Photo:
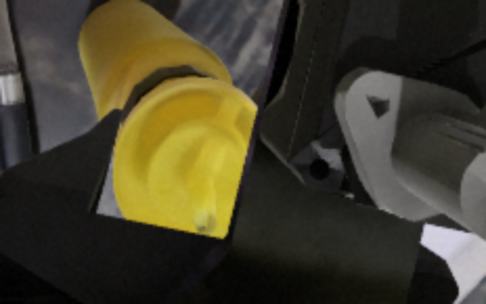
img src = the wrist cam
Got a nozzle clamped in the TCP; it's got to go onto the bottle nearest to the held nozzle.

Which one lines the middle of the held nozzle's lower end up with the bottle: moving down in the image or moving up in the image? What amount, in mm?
down, 4.9 mm
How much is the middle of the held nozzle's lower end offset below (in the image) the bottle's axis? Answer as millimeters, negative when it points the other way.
-4.9
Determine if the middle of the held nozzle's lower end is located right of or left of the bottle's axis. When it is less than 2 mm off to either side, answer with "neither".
left
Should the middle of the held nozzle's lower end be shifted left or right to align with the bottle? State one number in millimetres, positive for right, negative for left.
5.9
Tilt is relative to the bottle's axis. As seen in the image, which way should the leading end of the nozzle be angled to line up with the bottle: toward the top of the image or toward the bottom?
top
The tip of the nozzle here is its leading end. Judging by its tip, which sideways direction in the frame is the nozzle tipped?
Right
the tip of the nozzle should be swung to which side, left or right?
left
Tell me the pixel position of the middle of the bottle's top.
(185, 131)
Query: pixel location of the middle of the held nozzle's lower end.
(192, 154)
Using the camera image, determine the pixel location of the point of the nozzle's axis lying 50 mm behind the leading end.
(206, 219)
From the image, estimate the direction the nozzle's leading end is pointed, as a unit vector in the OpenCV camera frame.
[-0.09, -0.09, 0.99]
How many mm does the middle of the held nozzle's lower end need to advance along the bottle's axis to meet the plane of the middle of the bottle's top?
35.6 mm
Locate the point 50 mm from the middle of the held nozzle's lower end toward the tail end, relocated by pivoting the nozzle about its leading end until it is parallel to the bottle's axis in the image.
(239, 227)
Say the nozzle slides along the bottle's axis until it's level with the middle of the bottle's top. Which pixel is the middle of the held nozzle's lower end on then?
(171, 121)
